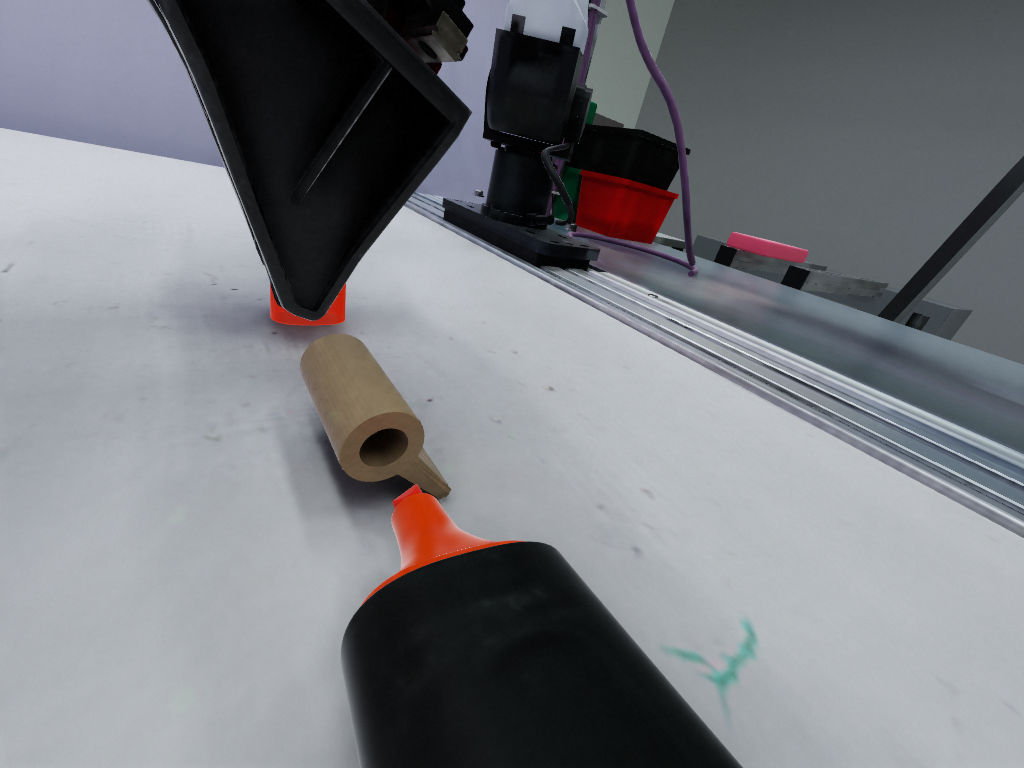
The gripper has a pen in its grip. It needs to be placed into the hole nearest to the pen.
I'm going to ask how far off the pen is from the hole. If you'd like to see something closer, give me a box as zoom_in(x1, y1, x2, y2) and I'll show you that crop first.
zoom_in(300, 360, 590, 650)
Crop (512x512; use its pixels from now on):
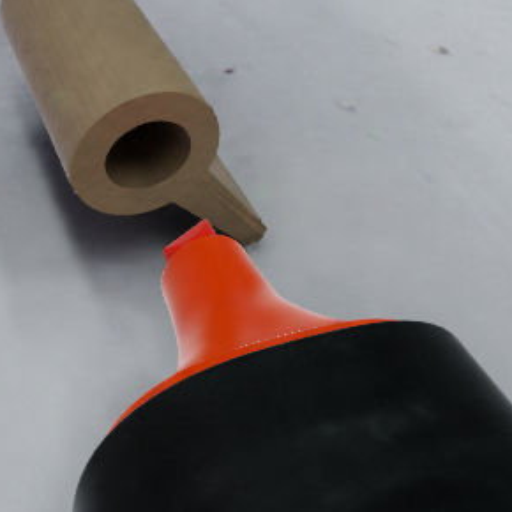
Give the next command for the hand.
Tilt the pen's tail end 14.6° away from the camera, pivoting on its leading end. Shift the pen 1 mm right and 2 mm toward the camera. Then slide it straight in.
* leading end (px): (186, 234)
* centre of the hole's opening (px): (149, 155)
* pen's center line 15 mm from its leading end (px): (235, 328)
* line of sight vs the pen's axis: 34.9°
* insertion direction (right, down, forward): [-0.55, -0.49, 0.68]
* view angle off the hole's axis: 43.1°
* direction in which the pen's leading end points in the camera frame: [-0.48, -0.29, 0.83]
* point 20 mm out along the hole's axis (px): (225, 288)
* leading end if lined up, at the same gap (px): (187, 221)
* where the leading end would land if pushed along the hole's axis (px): (149, 167)
